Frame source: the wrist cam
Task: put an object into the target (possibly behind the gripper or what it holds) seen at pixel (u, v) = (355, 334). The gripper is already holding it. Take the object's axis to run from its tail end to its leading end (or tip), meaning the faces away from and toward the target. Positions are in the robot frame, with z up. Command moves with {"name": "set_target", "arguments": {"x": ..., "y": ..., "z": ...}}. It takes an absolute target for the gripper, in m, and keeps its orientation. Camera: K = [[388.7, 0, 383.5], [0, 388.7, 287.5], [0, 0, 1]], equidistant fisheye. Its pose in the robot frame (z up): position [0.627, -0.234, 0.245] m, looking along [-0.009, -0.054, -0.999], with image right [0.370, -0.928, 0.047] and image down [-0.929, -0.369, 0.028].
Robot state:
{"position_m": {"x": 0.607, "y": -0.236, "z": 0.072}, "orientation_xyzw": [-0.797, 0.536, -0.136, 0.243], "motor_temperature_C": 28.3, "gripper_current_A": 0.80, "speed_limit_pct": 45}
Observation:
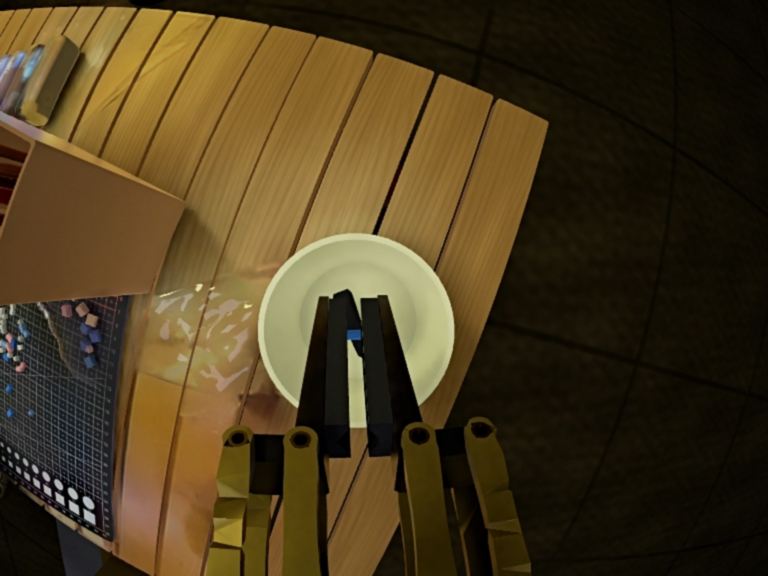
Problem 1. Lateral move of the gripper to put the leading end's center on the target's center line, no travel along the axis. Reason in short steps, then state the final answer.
Now at {"x": 0.607, "y": -0.236, "z": 0.072}
Move by {"x": 0.000, "y": -0.001, "z": 0.000}
x: 0.607 + 0.000 = 0.607
y: -0.236 - 0.001 = -0.237
z: 0.072 + 0.000 = 0.072
Answer: {"name": "set_target", "arguments": {"x": 0.607, "y": -0.237, "z": 0.072}}
